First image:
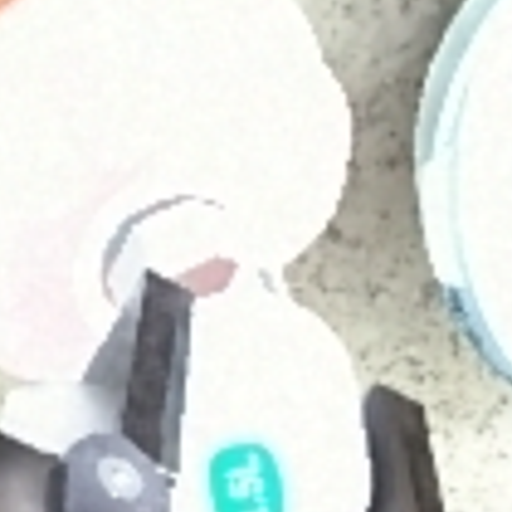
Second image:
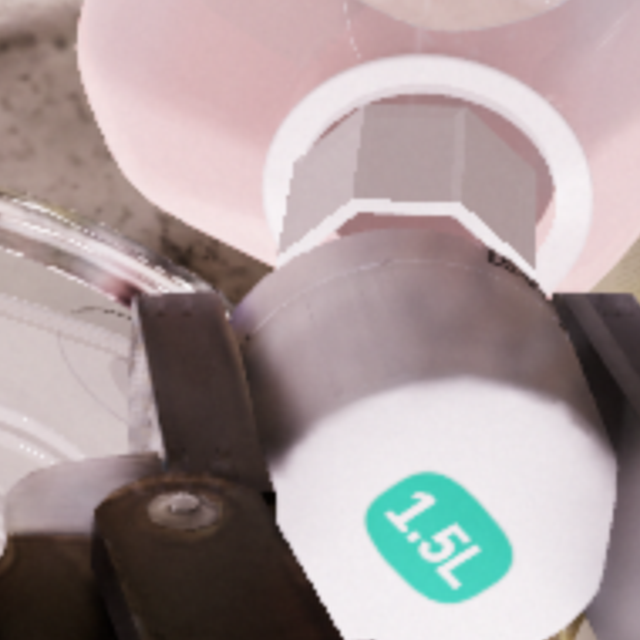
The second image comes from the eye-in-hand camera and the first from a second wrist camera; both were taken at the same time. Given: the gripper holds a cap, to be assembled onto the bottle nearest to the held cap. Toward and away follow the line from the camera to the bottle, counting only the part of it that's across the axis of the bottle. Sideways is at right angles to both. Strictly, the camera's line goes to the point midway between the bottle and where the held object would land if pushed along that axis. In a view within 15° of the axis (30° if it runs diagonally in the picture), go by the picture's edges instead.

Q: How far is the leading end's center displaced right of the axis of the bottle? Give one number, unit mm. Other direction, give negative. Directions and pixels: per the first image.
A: -1.7

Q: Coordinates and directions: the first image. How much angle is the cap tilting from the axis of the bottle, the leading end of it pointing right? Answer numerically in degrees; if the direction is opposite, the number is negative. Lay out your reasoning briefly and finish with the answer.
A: Leading end at (239, 398)
20 mm back along its center line: (245, 486)
If it were straight, that would be at (284, 486)
The difference has a component of 34.7 px left
At about 8.51 px/mm, that's 34.7 / 8.51 = 4.1 mm
Its back end leans asin(4.1 / 20) = 12° that way, so its leading end points right
Final answer: 12

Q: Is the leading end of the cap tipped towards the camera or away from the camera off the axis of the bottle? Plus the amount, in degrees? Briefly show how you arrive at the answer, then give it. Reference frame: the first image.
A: Leading end at (239, 398)
20 mm back along its center line: (245, 486)
If it were straight, that would be at (284, 486)
The difference has a component of 18.0 px towards the camera
At about 6.87 px/mm, that's 18.0 / 6.87 = 2.6 mm
Its back end leans asin(2.6 / 20) = 7° that way, so its leading end points away from the camera
Final answer: Away, 7°

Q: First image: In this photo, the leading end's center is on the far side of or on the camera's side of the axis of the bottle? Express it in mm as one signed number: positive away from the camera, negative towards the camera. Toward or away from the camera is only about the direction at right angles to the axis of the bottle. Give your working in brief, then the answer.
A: The first image: leading end at (239, 398), bottle at (214, 325)
The second image: leading end at (387, 383), bottle at (402, 307)
Let g be the gap along the axis, d the offset away from the first image's camera, and s the offset to the right in the first image
s ≈ -1.7 mm
In the first image it looks 10.0 mm out along the axis: 0.53 g + 0.85 d + 0.01 s = 10.0
In the second image it looks 6.7 mm out along the axis: 0.57 g - 0.49 d + 0.66 s = 6.7
Solving: g = 15.5 mm, d = 2.1 mm
Final answer: 2.1
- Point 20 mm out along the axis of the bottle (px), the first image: (253, 397)
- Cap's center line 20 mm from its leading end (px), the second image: (433, 520)
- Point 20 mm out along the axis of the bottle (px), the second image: (390, 439)
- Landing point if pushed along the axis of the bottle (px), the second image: (396, 284)
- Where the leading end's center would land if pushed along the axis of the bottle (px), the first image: (210, 342)

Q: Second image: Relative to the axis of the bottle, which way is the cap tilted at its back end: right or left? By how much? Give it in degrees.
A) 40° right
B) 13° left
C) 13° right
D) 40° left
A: C

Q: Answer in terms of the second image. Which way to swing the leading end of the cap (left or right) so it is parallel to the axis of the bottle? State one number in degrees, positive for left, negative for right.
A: -13
